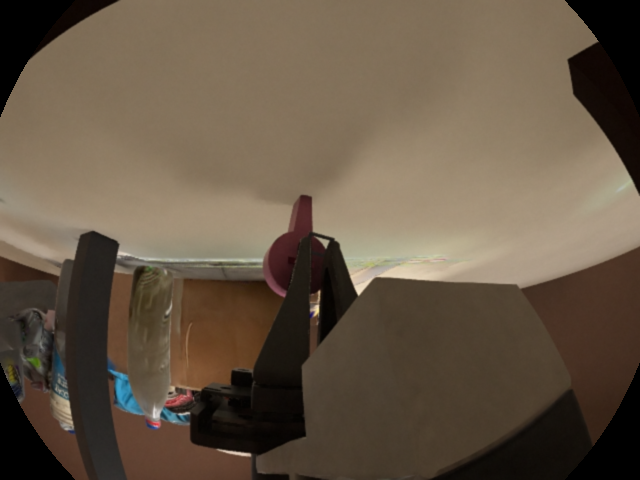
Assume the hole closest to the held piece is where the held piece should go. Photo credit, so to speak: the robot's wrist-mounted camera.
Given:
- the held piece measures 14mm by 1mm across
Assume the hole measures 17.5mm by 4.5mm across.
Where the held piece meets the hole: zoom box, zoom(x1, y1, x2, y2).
zoom(240, 200, 340, 300)
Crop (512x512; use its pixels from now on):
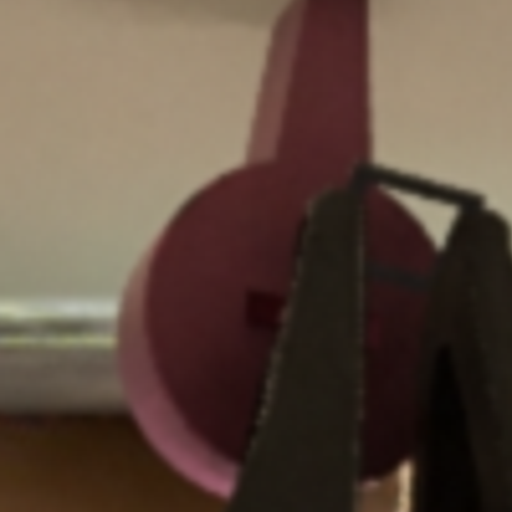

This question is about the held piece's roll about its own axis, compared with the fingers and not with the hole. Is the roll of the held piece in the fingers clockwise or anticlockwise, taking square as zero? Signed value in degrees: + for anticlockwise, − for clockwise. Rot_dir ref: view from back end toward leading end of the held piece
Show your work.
Across its leading end, its midline runs from (323, 261) to (439, 293)
Square in the fingers, that would run from (322, 270) to (440, 284)
So it's rolled about 10° clockwise
So: -10

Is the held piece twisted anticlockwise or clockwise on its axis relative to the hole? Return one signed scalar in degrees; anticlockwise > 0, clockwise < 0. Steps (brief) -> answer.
Across its leading end, its midline runs from (323, 261) to (439, 293)
Matched to the hole, that would run from (322, 271) to (440, 283)
So it's rolled about 12° clockwise
So: -12

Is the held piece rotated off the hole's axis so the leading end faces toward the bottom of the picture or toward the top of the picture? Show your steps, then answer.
Leading end at (381, 277)
10 mm back along its center line: (401, 229)
If it were straight, that would be at (419, 252)
The difference has a component of 22.2 px toward the top of the picture
At about 8.66 px/mm, that's 22.2 / 8.66 = 2.6 mm
Its back end leans asin(2.6 / 10) = 15° that way, so its leading end points toward the bottom of the picture
So: down

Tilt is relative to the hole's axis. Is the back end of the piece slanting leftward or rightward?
It slants leftward.

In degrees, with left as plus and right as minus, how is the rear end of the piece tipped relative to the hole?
+11°

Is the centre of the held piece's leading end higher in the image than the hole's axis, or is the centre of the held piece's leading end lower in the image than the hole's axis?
higher

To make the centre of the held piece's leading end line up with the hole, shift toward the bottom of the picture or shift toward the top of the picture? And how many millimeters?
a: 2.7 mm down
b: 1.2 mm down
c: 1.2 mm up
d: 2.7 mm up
a

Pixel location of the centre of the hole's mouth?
(313, 319)

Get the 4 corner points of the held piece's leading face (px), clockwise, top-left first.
(324, 258), (440, 289), (438, 296), (322, 265)

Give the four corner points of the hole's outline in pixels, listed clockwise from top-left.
(247, 288), (380, 313), (378, 348), (244, 324)

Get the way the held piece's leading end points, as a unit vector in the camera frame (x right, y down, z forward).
[-0.23, 0.57, 0.79]

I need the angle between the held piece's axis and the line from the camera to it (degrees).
35 degrees

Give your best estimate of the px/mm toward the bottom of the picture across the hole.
7.9

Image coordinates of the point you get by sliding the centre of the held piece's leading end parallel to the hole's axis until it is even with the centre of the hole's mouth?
(345, 301)

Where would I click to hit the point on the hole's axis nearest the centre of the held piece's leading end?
(349, 296)
